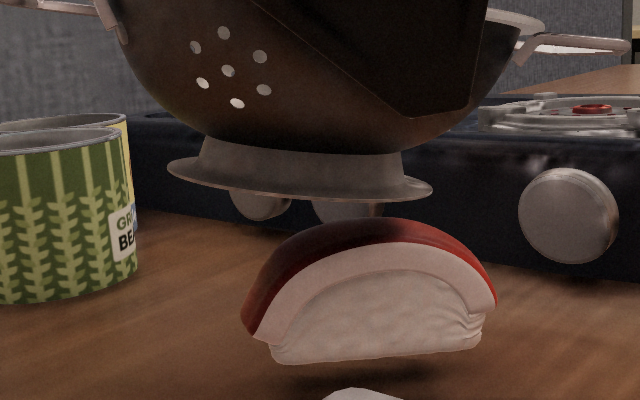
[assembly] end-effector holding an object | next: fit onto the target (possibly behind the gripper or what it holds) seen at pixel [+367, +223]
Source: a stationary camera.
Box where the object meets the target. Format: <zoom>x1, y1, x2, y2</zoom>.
<zoom>120, 10, 480, 370</zoom>
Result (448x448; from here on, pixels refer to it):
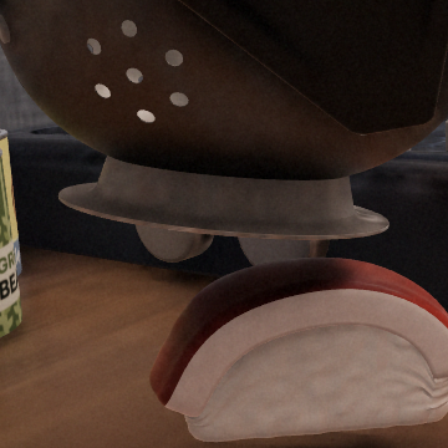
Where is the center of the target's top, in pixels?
[308, 265]
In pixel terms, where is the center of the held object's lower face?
[224, 210]
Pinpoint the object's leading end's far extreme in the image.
[228, 189]
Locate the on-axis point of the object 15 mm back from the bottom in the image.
[231, 129]
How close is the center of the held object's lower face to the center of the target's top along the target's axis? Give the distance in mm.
12 mm
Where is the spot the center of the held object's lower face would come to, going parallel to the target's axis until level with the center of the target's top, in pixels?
[229, 273]
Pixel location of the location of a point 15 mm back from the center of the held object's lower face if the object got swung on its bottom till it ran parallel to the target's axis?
[218, 129]
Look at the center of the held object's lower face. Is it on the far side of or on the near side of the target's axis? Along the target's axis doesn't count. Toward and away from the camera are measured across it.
near side
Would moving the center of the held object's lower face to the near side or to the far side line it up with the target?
far side
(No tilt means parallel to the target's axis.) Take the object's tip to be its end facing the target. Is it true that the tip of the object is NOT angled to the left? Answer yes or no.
no
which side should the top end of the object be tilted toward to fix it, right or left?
left
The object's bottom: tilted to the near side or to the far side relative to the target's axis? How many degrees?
3 degrees to the near side
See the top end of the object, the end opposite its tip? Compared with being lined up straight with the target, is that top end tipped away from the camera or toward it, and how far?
Away from the camera, 3 degrees.
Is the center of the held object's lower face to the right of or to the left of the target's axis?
left
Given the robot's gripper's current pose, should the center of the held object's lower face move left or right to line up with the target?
right
